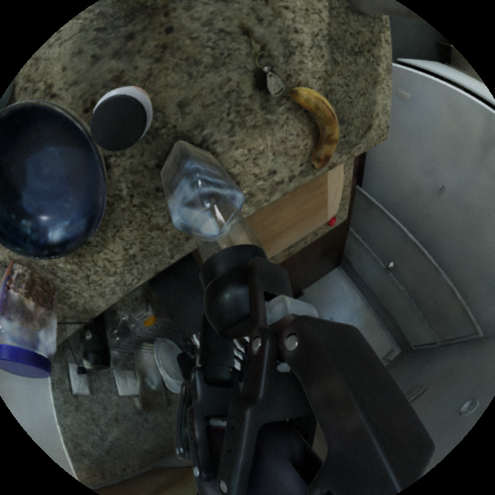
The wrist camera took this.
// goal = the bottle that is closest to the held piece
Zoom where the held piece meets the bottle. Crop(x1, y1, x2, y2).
crop(140, 200, 280, 340)
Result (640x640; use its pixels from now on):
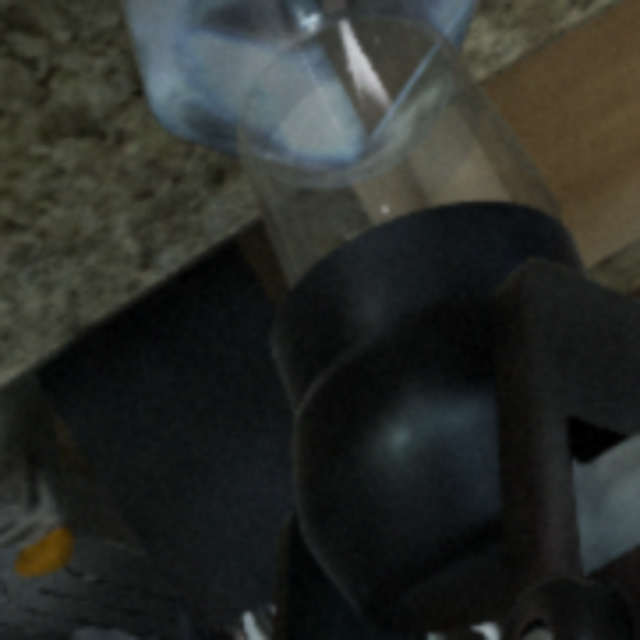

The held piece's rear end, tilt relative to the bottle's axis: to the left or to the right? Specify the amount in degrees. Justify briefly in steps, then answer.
Leading end at (428, 310)
30 mm back along its center line: (499, 490)
If it were straight, that would be at (519, 482)
The difference has a component of 20.7 px to the left
At about 7.59 px/mm, that's 20.7 / 7.59 = 2.7 mm
Its rear end leans asin(2.7 / 30) = 5° that way, so its leading end points to the right
=> left, 5°

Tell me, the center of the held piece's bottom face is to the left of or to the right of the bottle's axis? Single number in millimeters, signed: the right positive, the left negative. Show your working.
Leading end at (428, 310), bottle at (441, 279)
Gap along the axis ≈ 6.2 mm
Pushed straight on, it lands at (413, 279)
Its miss has a component of 25.2 px to the left
Scale that way ≈ 6.54 px/mm
Offset = 25.2 / 6.54 = 3.9 mm
=> -3.9
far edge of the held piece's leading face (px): (465, 375)
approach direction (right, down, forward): [-0.43, -0.70, 0.57]
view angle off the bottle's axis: 57°
